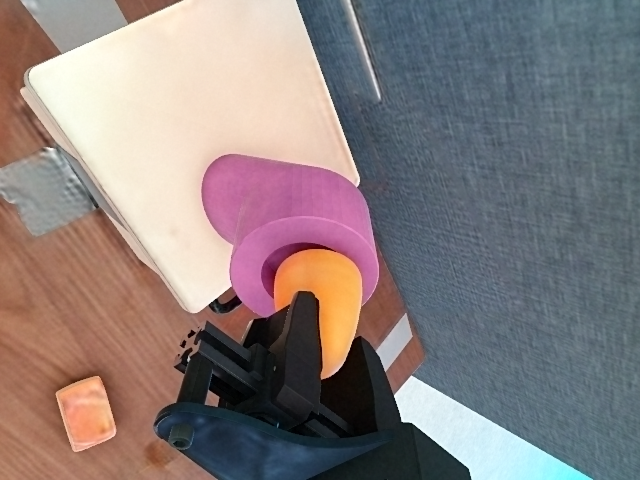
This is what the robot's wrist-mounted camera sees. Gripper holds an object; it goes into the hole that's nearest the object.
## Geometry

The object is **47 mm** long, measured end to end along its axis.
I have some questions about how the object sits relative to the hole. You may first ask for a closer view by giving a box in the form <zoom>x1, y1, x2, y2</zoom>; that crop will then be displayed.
<zoom>200, 180, 400, 380</zoom>
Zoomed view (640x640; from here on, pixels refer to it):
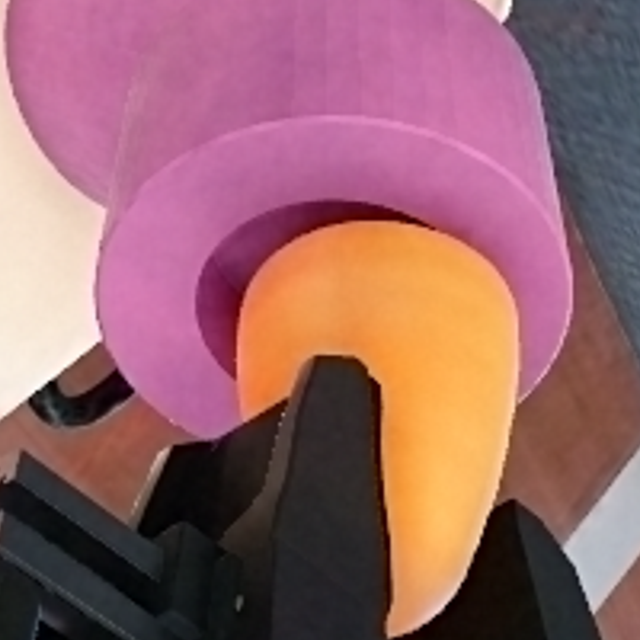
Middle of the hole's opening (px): [334, 311]
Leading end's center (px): [376, 329]
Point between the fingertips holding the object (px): [378, 475]
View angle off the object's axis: 41°
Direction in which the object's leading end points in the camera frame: [0.00, -0.58, 0.81]
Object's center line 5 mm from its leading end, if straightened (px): [377, 356]
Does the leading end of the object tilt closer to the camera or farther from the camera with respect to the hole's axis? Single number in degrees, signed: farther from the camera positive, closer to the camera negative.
3
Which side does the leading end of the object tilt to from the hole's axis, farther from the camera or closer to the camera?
Farther
